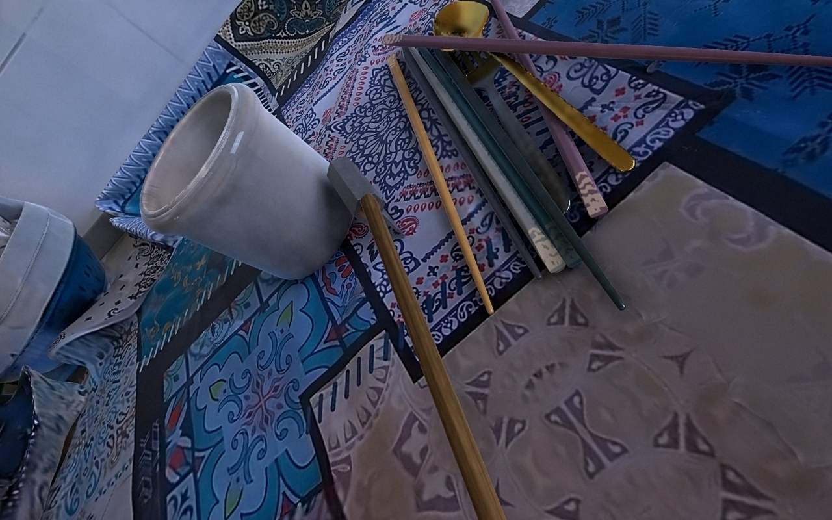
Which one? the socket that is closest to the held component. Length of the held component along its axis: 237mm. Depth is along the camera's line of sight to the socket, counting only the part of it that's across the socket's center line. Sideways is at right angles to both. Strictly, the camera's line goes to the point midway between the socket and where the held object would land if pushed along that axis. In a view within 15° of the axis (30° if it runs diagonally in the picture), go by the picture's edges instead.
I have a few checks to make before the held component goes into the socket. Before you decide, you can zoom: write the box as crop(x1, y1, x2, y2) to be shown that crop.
crop(310, 150, 410, 250)
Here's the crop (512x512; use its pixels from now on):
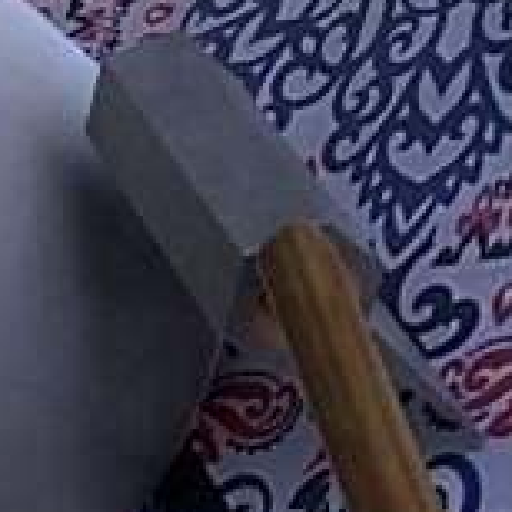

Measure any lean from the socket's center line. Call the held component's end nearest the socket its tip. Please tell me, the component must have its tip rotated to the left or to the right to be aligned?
To the left.

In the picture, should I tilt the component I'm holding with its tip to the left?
Yes

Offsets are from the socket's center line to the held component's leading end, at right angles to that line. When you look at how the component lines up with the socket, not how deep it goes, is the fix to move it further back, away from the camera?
Yes

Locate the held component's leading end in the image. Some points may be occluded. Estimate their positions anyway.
(293, 250)

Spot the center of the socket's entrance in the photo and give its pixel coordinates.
(304, 302)

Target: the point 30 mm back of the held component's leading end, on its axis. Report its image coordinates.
(367, 439)

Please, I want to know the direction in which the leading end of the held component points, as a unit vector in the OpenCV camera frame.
[-0.30, -0.67, 0.68]

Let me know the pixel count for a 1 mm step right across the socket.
9.7

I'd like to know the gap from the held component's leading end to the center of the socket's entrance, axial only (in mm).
3.4 mm

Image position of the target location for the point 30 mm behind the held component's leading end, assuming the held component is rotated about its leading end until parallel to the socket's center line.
(418, 418)

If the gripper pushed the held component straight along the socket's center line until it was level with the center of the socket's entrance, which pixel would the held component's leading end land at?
(280, 232)
